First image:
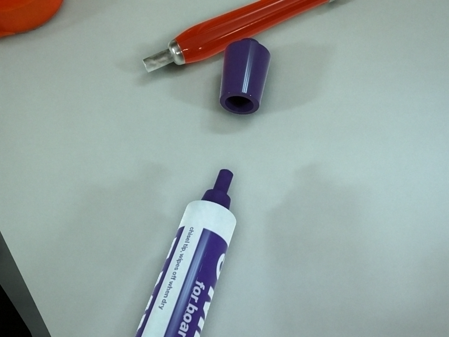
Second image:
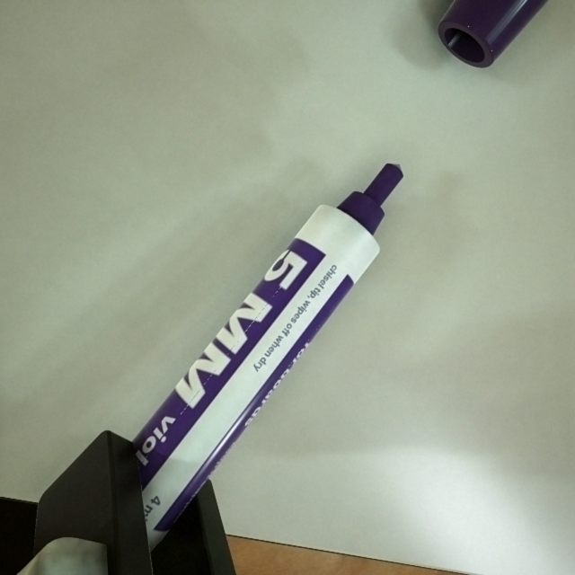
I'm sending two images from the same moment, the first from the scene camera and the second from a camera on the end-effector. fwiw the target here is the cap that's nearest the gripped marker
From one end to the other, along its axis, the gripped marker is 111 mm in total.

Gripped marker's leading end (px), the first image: (228, 169)
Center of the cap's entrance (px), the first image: (239, 104)
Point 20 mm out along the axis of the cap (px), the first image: (231, 149)
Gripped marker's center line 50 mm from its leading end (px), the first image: (179, 302)
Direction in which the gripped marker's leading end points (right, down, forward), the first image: [0.29, -0.78, 0.56]
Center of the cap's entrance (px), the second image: (464, 45)
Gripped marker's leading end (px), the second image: (399, 164)
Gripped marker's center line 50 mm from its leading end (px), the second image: (264, 338)
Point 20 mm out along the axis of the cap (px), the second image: (410, 116)
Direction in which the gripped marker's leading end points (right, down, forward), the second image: [0.61, -0.78, 0.11]
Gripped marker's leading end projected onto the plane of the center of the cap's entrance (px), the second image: (488, 48)
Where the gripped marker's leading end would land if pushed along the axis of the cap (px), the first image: (240, 93)
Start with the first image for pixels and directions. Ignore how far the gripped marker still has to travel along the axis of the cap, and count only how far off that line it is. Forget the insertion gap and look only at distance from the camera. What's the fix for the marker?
Move it away from the camera.
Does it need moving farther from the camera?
Yes.
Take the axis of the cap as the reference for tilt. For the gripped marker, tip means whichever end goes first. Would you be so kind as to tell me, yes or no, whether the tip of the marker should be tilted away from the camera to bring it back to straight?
No
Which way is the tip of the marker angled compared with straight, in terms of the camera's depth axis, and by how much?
Away from the camera, 9°
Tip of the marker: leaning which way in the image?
Right
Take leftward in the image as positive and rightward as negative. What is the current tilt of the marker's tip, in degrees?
-8°
